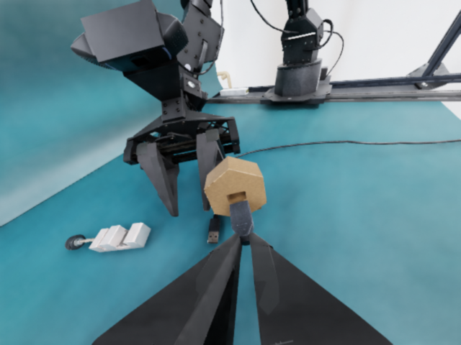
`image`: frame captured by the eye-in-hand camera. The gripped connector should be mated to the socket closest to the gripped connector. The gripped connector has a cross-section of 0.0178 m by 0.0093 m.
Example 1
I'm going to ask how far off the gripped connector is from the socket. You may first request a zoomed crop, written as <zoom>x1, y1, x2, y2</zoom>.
<zoom>190, 160, 290, 260</zoom>
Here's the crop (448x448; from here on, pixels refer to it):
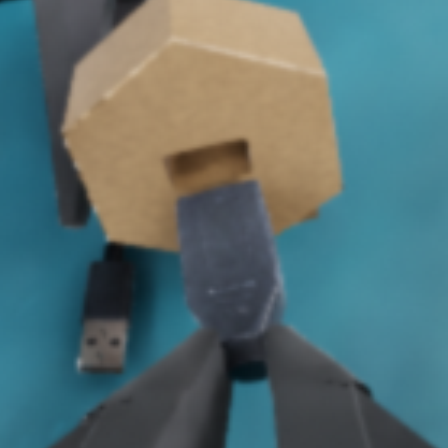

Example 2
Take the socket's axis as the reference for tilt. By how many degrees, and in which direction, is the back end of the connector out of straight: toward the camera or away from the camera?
9°, away from the camera

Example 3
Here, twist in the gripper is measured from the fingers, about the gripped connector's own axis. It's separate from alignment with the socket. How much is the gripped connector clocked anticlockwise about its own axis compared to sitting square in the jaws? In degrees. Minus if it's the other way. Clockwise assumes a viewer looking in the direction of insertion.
0

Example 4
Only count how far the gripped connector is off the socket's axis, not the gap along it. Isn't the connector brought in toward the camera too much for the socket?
No

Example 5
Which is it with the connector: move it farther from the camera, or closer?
Move it closer to the camera, 2.5 mm.

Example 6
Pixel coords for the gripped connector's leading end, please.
[220, 199]

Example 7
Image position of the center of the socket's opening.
[208, 164]

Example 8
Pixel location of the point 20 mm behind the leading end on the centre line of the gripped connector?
[235, 289]

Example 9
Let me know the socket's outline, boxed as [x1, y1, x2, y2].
[160, 136, 255, 191]

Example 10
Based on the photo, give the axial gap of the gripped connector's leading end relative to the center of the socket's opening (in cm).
0.83

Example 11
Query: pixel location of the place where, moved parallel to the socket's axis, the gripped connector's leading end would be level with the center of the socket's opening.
[216, 172]

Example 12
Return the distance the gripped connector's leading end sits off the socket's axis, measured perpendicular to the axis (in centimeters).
0.28

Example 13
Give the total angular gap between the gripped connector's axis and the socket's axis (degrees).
9
